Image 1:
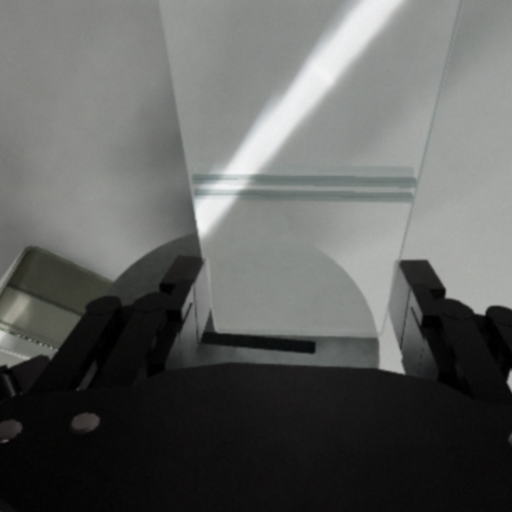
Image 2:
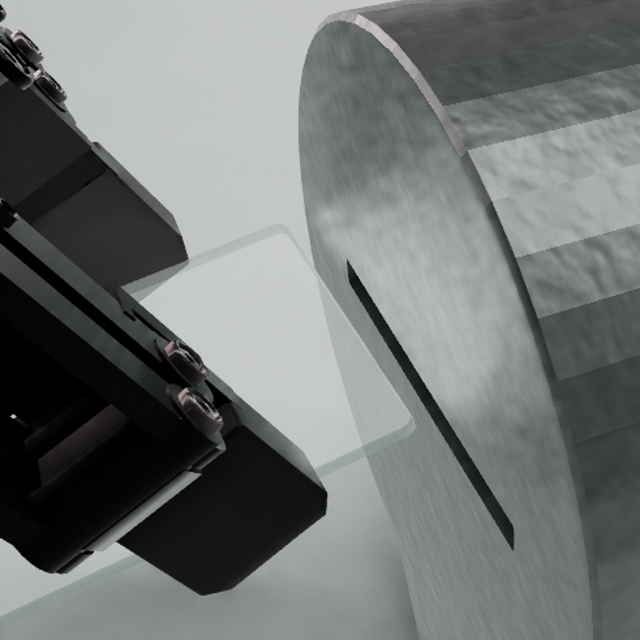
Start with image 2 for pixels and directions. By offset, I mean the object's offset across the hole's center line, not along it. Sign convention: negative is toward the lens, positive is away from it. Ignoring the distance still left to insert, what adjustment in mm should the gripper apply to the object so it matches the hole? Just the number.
-17
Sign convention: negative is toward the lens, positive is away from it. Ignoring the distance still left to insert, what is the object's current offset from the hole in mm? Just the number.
17
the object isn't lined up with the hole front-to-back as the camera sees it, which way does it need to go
forward, toward the camera
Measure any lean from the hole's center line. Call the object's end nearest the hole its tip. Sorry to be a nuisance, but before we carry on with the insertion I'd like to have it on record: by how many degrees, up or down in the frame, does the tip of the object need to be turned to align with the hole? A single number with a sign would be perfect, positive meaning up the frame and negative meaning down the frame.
-8°
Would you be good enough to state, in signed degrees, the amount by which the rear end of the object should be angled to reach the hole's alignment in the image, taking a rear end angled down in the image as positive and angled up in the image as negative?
-8°
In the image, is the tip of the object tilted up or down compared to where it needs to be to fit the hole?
up
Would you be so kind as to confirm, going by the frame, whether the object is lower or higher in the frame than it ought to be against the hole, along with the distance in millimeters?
Higher, 12 mm
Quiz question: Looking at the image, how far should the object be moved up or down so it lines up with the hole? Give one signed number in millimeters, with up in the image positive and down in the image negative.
-12 mm
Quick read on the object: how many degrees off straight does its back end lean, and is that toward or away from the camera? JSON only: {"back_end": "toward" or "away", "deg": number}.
{"back_end": "away", "deg": 6}
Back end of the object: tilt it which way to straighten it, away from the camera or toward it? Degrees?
Toward the camera, 6°
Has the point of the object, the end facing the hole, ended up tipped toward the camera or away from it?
Toward the camera
